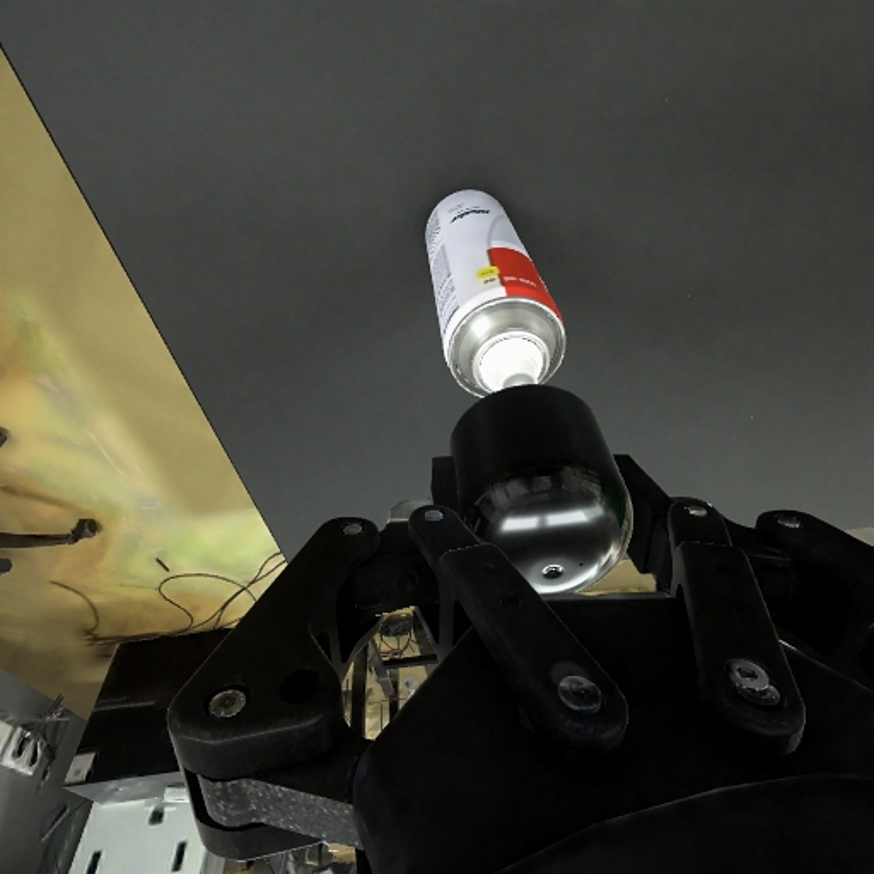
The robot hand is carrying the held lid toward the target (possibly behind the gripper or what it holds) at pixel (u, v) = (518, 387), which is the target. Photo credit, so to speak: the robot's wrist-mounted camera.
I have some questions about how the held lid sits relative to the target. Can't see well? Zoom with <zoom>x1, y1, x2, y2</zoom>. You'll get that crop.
<zoom>380, 320, 650, 590</zoom>
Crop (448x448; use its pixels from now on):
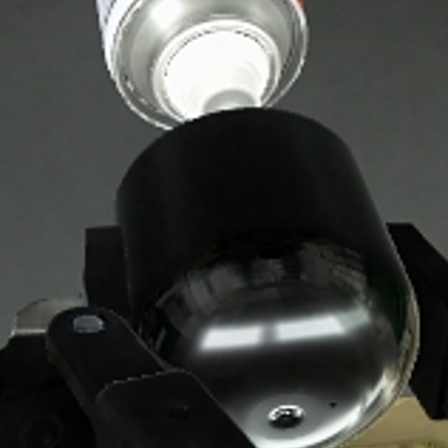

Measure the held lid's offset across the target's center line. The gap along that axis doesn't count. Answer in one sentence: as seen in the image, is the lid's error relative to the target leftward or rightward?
Its error is leftward.

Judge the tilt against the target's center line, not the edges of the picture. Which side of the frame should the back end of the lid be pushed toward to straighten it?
Right

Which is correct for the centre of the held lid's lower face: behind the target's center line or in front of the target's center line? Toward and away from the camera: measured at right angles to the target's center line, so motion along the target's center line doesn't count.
behind

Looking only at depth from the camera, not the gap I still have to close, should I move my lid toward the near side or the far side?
Toward the near side.

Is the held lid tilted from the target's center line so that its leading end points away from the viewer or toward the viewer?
away

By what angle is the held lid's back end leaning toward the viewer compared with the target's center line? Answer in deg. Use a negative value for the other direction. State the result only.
+4

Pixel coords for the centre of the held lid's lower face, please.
(237, 210)

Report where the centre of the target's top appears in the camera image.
(228, 112)

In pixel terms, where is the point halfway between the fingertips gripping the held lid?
(241, 261)

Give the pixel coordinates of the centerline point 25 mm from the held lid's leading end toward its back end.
(257, 295)

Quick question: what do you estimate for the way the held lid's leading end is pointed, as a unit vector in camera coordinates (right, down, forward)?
[-0.01, -0.63, 0.78]

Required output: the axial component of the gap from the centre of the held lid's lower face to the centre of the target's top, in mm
28.5

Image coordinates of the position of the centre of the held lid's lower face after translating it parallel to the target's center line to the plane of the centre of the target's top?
(212, 130)

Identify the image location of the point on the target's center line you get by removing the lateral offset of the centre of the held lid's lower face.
(256, 192)
